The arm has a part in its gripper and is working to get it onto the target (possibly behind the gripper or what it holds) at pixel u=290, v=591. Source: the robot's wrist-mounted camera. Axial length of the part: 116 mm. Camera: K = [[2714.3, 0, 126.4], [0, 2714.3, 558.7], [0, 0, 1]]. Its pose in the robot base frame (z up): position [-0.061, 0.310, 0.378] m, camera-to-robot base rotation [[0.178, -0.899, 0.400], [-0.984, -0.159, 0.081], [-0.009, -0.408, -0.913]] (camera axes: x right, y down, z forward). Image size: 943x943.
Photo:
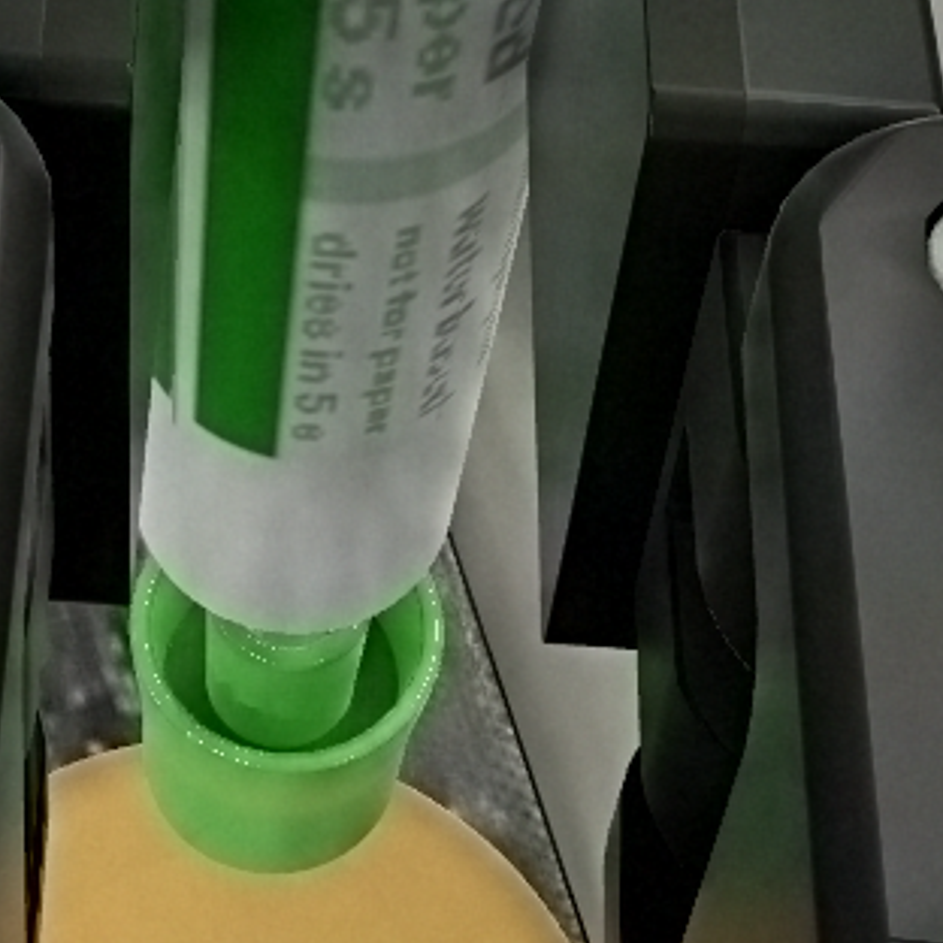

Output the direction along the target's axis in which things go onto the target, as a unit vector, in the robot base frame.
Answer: [0.00, 0.00, -1.00]
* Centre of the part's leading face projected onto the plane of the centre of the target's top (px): (281, 592)
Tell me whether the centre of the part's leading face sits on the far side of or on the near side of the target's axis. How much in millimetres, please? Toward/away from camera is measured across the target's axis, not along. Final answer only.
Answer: Near side, 0.1 mm
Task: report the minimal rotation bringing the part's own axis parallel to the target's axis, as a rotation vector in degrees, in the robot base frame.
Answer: [0, -3, 0]
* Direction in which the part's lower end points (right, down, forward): [0.00, 0.45, 0.89]
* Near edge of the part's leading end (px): (276, 638)
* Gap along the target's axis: 13.1 mm
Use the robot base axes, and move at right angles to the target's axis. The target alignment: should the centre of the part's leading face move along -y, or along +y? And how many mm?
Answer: -y, 0.5 mm
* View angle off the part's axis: 28°
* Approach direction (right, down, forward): [0.01, 0.41, 0.91]
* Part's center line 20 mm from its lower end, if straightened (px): (311, 311)
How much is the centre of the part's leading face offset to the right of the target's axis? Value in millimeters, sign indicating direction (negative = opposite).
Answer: -0.5
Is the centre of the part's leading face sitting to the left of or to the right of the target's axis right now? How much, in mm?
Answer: Left, 0.5 mm
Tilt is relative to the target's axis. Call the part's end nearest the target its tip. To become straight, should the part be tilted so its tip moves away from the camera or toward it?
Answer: It should be tilted so its tip moves away from the camera.
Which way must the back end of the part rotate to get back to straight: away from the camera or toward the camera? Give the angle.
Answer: Toward the camera, 3°
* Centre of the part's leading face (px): (292, 495)
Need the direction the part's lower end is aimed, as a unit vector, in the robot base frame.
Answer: [-0.05, 0.00, -1.00]
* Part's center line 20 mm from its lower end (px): (315, 294)
